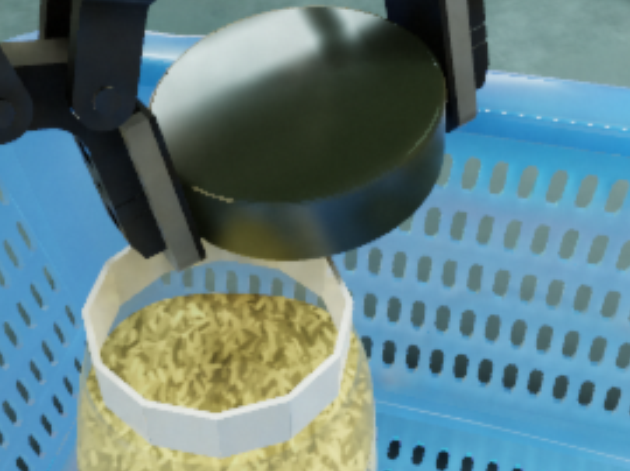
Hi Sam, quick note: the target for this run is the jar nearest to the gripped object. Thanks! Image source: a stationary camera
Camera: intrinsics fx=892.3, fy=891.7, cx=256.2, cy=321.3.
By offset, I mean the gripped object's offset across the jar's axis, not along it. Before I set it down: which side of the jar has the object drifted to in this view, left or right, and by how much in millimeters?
Right, 19.8 millimeters

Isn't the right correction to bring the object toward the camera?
Yes

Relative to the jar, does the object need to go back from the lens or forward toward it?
Forward toward the lens, 34.9 mm.

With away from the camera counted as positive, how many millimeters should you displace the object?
-34.9 mm

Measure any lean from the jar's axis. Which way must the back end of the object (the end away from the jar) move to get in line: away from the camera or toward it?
Away from the camera

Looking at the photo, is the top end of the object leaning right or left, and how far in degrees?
Left, 7°

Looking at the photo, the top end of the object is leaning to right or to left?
left
